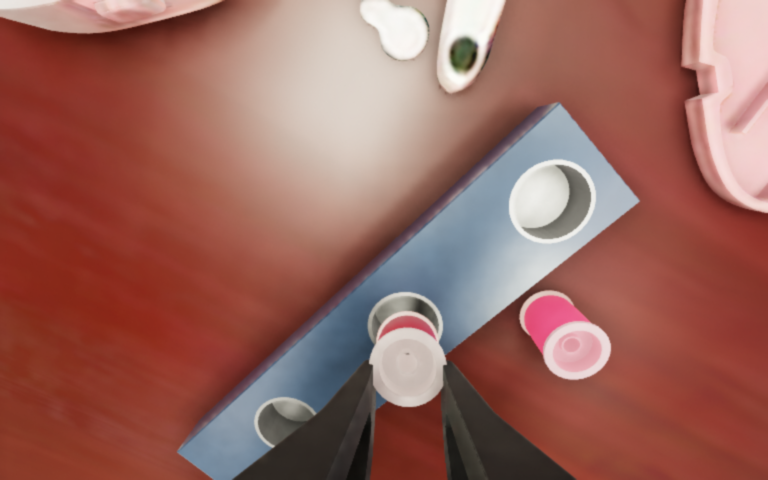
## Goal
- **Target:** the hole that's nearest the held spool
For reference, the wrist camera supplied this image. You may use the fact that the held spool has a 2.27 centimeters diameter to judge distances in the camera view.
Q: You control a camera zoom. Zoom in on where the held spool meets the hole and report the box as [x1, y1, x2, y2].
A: [260, 260, 480, 480]
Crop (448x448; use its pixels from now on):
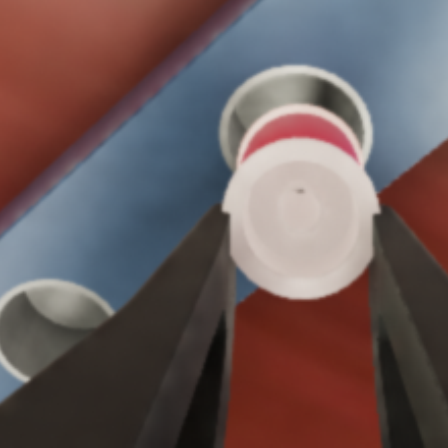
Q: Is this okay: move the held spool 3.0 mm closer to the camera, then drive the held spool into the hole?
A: No. Swing the held spool's rear end 16.5 deg farther from the camera, pivoting on its leading end. Then make that move, and guide it straight in.
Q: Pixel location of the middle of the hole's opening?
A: (295,135)
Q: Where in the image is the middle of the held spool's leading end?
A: (300,166)
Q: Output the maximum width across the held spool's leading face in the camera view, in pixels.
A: 128
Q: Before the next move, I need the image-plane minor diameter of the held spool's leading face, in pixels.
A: 125
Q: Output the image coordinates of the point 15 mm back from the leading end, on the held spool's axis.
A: (300,192)
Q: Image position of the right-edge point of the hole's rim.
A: (364,134)
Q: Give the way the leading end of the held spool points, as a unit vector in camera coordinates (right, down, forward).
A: [0.06, 0.01, 1.00]
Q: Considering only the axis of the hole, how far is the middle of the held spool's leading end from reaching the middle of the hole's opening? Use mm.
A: 5.6 mm
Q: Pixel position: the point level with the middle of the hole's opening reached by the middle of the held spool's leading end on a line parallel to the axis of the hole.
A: (299,150)
